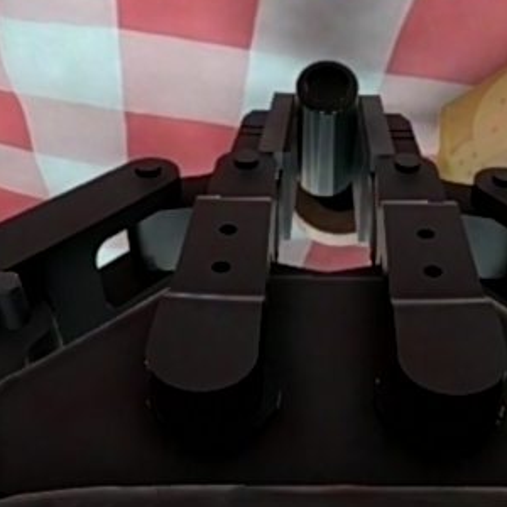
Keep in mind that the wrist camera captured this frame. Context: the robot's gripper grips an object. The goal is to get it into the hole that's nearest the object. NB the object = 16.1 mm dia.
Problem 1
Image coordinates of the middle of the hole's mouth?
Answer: x=340, y=182
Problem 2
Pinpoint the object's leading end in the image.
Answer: x=324, y=170
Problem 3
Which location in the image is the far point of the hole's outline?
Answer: x=342, y=154
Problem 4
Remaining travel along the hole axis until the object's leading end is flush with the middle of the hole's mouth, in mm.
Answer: 15.2 mm
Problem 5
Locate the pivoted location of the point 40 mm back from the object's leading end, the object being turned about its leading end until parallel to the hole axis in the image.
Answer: x=326, y=117
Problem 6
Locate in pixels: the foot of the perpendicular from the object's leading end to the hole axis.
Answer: x=342, y=168
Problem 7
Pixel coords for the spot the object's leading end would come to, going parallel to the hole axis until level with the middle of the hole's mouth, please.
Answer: x=324, y=184
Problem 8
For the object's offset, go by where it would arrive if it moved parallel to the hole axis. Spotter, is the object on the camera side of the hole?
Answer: Yes
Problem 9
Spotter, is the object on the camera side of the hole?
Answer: Yes
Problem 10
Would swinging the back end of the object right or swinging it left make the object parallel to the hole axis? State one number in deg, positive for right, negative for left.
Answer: 1
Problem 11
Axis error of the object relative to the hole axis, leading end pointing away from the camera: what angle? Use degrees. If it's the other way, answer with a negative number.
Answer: -8
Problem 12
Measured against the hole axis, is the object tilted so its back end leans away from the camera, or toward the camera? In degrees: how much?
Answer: Away, 8°
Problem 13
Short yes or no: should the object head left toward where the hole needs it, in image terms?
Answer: No
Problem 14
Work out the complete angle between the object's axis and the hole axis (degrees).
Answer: 8°
